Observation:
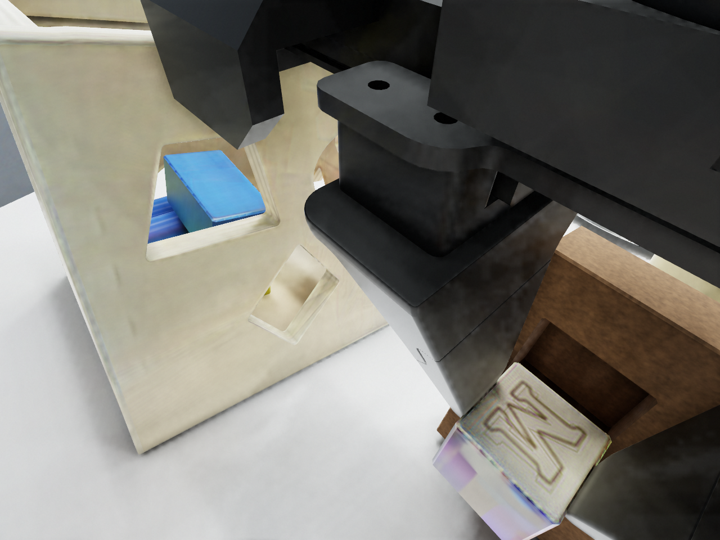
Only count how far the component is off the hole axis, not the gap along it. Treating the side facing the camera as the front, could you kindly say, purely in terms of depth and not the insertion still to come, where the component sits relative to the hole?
Behind it

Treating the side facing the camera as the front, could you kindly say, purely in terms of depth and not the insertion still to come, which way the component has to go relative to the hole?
Toward the front

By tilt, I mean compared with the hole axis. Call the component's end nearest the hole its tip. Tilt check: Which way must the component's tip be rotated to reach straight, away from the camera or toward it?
The tip must be rotated 8° away from the camera.

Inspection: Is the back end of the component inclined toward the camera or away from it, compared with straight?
The back end is inclined 8° away from the camera.

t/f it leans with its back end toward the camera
false
